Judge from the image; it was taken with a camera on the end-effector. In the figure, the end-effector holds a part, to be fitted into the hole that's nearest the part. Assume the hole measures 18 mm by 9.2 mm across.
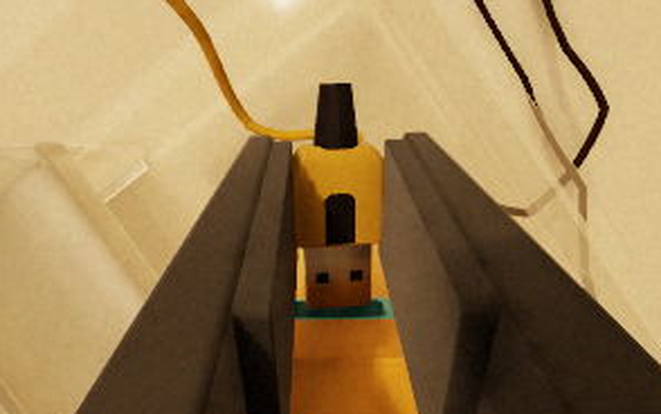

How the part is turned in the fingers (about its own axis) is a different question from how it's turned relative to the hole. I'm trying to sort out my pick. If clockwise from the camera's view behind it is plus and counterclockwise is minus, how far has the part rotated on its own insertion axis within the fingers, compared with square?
-6°

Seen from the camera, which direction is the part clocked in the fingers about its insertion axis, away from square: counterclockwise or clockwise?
counterclockwise

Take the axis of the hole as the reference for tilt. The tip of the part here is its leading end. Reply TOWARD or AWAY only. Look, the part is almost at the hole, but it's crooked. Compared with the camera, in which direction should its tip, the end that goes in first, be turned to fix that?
TOWARD

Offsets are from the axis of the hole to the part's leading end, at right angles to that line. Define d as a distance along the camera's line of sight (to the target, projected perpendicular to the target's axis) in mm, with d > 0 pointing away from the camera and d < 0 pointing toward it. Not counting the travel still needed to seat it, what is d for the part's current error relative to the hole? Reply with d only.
-3

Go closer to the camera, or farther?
Farther.

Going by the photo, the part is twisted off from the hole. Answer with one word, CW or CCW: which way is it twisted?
CCW
